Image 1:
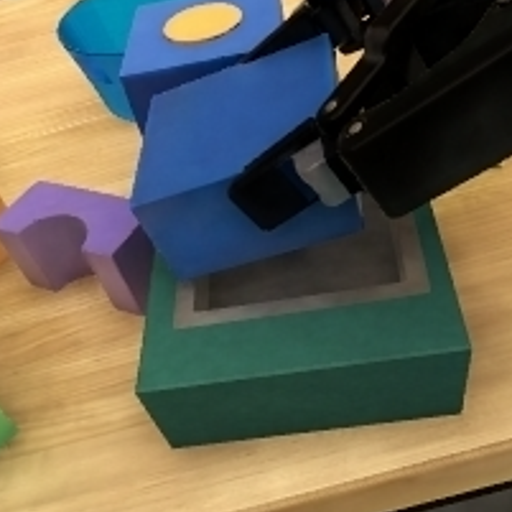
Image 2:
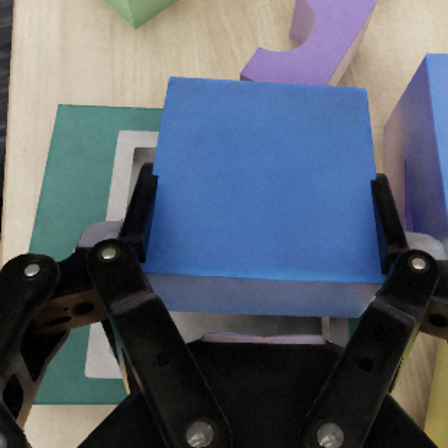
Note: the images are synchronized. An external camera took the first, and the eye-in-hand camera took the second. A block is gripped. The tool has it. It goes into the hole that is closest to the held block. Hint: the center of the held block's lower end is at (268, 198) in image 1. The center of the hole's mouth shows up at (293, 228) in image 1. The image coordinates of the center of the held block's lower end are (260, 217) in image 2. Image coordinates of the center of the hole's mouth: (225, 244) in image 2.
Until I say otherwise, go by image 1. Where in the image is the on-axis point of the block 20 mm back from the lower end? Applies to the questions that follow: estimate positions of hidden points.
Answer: (249, 156)
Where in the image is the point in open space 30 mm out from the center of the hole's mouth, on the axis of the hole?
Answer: (281, 161)
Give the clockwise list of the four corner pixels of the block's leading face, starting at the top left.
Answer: (192, 172), (349, 119), (365, 231), (178, 284)
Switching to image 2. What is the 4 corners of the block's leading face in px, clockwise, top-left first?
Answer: (176, 133), (348, 142), (363, 319), (150, 312)
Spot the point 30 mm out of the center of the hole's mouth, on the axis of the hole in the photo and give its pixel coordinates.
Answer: (225, 222)
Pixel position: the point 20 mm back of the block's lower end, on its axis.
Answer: (263, 192)
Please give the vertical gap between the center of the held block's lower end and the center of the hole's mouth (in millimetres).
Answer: 6.6 mm
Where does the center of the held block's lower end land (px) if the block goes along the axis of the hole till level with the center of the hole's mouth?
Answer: (260, 222)
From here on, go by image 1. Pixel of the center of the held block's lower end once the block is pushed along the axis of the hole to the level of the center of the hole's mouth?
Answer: (271, 211)
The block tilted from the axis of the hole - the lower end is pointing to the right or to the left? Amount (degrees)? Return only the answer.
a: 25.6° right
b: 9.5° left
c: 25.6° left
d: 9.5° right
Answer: d
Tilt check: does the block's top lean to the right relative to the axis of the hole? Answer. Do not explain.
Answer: no
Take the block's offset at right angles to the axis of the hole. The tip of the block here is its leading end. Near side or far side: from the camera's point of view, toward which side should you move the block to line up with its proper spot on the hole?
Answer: Near side
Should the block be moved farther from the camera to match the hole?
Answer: No
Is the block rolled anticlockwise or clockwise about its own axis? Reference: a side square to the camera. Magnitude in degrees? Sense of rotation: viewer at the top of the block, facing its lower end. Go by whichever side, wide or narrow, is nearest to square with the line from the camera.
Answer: clockwise, 14.2°
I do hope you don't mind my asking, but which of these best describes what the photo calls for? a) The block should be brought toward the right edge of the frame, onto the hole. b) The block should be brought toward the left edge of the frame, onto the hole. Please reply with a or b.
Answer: a
